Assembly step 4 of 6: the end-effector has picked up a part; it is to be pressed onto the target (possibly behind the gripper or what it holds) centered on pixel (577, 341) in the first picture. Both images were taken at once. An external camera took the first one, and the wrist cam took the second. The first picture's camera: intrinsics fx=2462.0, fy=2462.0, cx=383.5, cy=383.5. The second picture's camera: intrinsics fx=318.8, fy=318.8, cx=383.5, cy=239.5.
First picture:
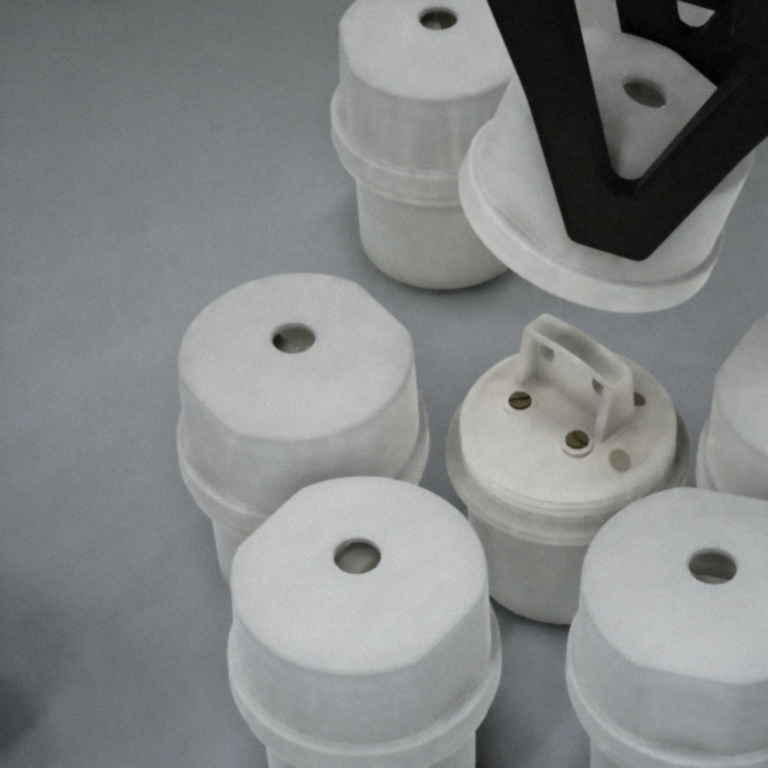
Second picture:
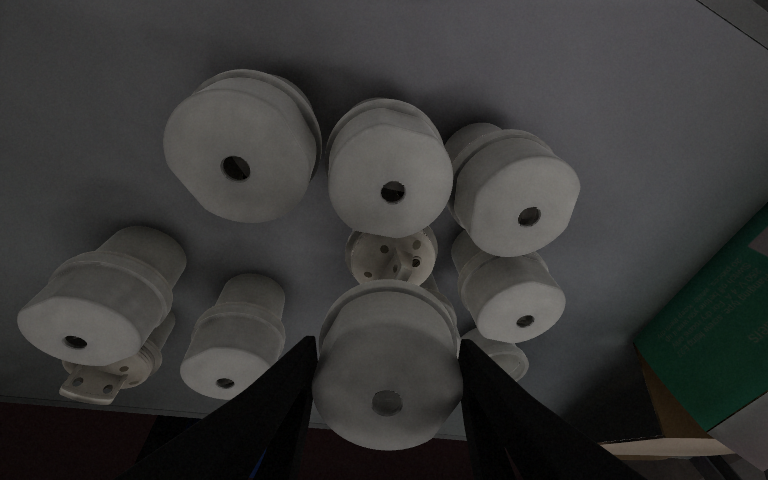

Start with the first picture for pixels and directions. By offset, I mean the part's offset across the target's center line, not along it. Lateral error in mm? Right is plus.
1 mm
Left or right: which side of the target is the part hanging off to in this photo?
right
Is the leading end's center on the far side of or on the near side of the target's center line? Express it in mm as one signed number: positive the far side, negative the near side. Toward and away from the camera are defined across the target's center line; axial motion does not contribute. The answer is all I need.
6
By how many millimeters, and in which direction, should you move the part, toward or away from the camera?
6 mm toward the camera
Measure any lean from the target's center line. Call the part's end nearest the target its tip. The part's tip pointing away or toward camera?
toward
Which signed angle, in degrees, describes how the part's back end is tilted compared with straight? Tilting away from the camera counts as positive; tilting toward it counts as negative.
+3°
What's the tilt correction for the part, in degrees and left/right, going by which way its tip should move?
19° right
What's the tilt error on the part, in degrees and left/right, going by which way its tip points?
19° left
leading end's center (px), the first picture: [586, 217]
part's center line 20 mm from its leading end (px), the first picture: [624, 137]
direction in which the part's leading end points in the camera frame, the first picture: [-0.29, 0.68, 0.67]
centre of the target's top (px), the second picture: [394, 290]
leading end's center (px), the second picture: [387, 340]
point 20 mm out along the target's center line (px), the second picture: [400, 324]
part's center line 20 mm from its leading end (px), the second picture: [387, 376]
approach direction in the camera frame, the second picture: [-0.10, -0.56, 0.82]
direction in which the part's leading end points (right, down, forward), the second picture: [0.02, -0.28, 0.96]
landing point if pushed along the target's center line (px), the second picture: [381, 291]
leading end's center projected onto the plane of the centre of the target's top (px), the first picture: [583, 320]
